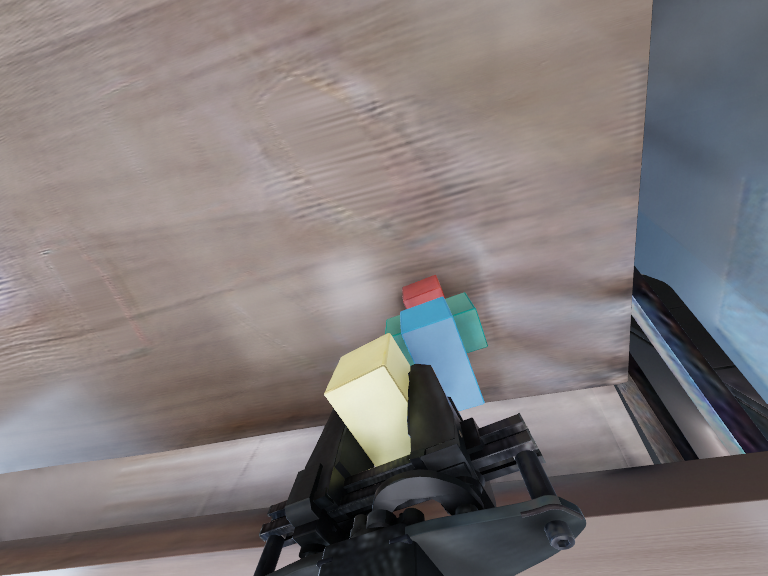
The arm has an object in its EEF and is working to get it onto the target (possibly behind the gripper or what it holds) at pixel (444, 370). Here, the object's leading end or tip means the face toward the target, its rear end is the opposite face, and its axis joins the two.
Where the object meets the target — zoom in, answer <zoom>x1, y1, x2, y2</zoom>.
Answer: <zoom>230, 250, 530, 550</zoom>
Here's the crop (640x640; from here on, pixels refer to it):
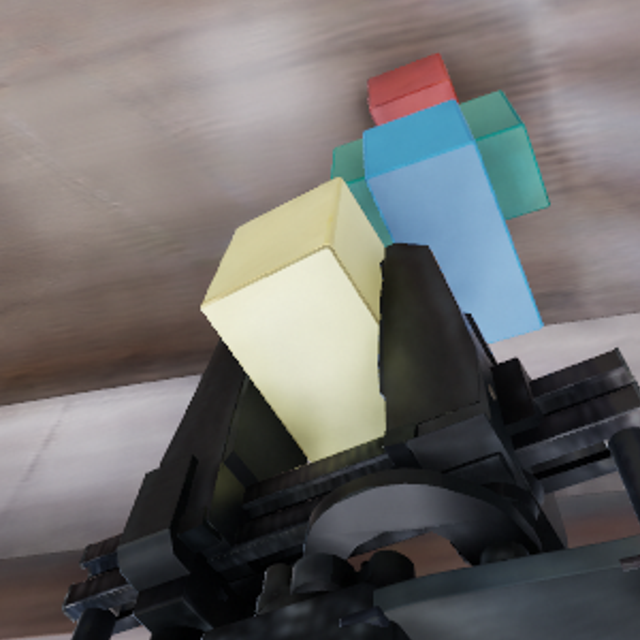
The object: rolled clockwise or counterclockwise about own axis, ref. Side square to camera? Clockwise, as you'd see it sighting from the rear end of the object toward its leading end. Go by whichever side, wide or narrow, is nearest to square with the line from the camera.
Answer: counterclockwise
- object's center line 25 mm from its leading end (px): (348, 387)
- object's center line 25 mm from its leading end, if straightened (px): (353, 395)
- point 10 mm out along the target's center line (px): (465, 283)
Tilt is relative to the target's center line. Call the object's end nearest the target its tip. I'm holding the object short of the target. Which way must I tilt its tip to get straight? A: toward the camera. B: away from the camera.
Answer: A
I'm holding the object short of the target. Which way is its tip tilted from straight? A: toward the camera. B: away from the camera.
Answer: B
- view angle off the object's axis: 36°
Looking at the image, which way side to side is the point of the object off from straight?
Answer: Right
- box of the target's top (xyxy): [362, 138, 546, 359]
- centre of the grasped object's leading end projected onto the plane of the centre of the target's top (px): (354, 262)
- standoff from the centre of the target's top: 16.2 mm
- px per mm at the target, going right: 4.0
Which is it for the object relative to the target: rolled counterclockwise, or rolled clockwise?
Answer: counterclockwise
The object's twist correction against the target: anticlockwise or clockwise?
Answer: The twist correction is clockwise.
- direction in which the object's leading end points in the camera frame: [0.08, -0.27, 0.96]
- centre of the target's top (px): (458, 257)
